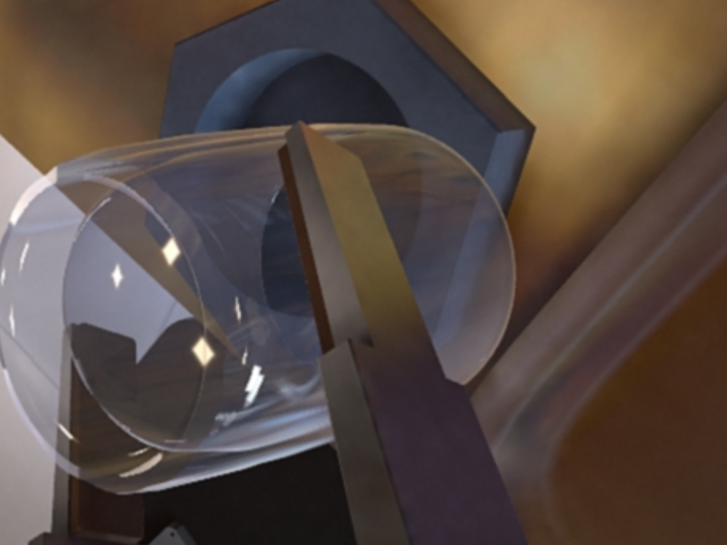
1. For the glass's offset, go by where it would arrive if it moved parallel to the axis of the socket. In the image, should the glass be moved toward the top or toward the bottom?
Top
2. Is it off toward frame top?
No
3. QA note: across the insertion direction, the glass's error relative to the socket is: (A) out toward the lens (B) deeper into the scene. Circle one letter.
A
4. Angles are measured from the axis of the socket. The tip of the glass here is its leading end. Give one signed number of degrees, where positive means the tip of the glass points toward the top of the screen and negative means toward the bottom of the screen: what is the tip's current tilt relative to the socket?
-5
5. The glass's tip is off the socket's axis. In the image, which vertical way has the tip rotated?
Down
